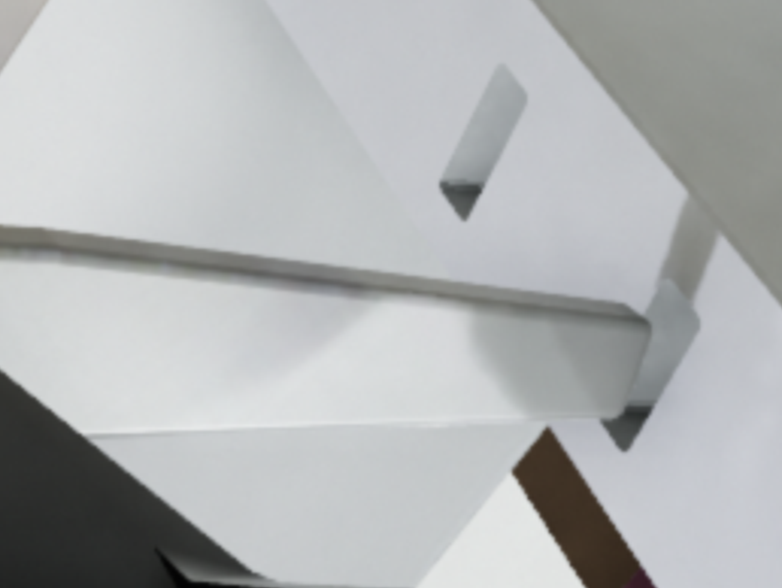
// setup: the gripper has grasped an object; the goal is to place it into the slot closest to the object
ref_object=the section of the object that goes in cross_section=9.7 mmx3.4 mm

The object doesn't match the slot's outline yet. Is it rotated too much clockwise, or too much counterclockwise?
It's rotated too much counterclockwise.

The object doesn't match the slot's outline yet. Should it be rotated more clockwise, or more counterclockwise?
It should be rotated more clockwise.

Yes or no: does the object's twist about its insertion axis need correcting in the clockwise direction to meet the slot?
Yes
